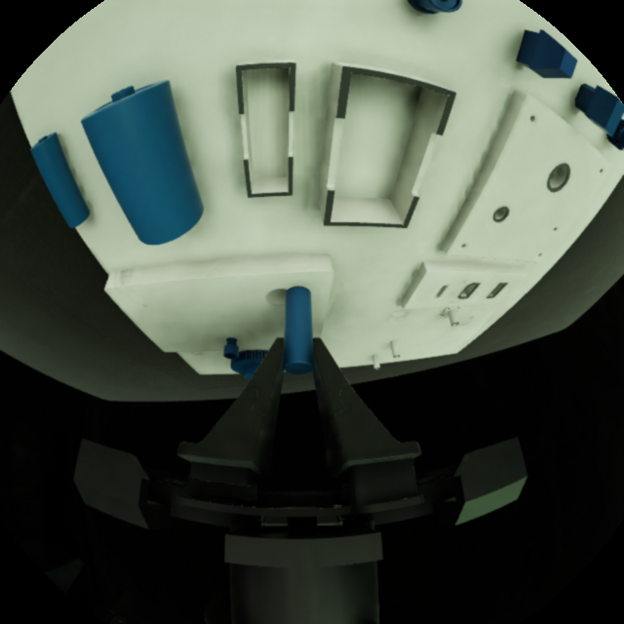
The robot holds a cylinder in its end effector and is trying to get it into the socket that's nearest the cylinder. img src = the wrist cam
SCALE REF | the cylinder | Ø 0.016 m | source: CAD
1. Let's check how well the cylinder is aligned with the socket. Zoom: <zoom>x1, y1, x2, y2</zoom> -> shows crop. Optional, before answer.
<zoom>230, 240, 360, 370</zoom>
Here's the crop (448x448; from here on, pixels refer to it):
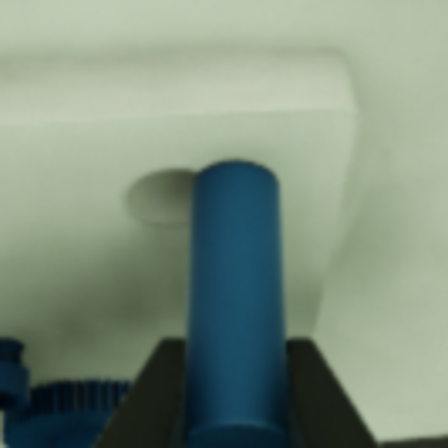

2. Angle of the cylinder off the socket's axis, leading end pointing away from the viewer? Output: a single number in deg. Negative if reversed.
5

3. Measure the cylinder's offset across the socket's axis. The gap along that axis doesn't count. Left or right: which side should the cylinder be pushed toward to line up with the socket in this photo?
left

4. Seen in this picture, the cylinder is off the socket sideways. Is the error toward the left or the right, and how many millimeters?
Toward the right, 11 mm

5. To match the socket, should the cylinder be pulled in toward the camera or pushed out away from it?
Pushed out

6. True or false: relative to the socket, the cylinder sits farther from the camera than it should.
False
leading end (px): [235, 187]
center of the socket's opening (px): [174, 197]
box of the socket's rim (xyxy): [127, 169, 222, 223]
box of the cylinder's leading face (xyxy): [190, 157, 279, 215]
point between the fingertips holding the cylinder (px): [241, 348]
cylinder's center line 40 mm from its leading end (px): [236, 389]
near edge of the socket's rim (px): [171, 169]
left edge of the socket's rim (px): [127, 200]
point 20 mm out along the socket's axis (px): [178, 294]
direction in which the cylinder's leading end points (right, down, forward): [-0.03, -0.81, 0.59]
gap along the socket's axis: 0.001 m
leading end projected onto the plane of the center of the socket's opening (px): [234, 181]
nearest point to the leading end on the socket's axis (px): [175, 203]
